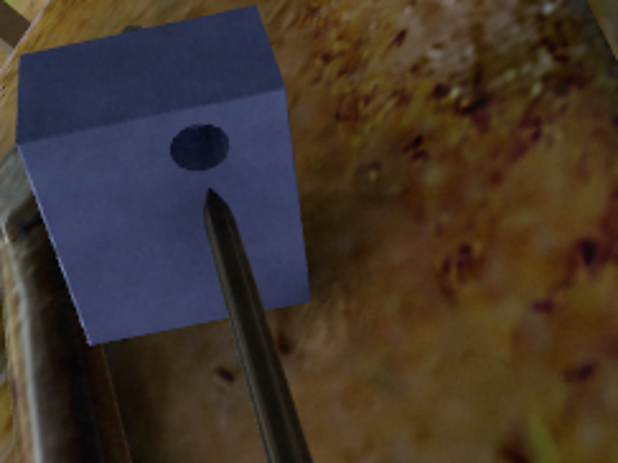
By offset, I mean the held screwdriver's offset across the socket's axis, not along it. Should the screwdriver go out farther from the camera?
No

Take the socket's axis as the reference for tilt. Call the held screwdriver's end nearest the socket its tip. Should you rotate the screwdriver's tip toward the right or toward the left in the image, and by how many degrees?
Toward the right, 2°

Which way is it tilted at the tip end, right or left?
left

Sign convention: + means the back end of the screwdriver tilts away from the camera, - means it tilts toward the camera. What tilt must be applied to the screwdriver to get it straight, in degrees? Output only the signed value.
+6

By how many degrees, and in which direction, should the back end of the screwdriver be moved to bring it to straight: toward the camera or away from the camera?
6°, away from the camera

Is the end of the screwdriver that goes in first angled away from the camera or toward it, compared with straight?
away
